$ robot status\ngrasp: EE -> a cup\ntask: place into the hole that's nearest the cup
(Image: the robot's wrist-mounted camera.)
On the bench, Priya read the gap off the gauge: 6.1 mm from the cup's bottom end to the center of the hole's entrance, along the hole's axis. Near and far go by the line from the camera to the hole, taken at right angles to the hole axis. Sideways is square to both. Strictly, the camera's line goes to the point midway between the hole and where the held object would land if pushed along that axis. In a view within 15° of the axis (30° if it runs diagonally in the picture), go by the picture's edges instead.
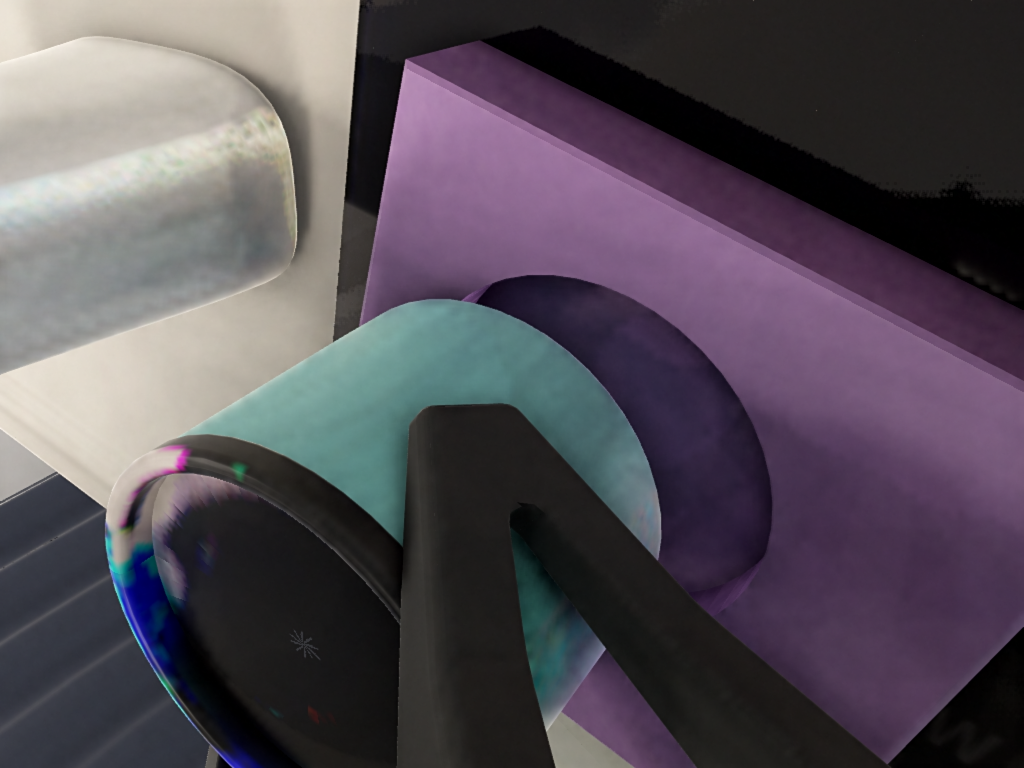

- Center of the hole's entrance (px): (576,464)
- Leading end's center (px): (491,471)
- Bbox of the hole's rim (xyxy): [418, 274, 772, 630]
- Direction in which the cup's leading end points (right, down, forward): [0.52, -0.43, 0.73]
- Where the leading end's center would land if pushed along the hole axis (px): (511,453)
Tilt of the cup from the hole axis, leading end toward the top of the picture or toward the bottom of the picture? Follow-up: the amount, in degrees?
Up, 1.4°
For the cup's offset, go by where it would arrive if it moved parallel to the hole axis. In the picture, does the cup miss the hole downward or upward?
It misses upward in the picture.
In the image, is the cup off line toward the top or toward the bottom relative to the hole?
Toward the top
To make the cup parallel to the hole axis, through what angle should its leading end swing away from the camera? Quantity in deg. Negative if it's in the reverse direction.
-0.5
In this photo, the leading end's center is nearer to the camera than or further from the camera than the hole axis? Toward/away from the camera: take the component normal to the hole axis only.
Further
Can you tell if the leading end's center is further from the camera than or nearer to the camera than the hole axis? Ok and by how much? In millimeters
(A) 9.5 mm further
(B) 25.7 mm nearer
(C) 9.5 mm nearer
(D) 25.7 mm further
A
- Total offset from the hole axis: 12.8 mm
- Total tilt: 1.5°
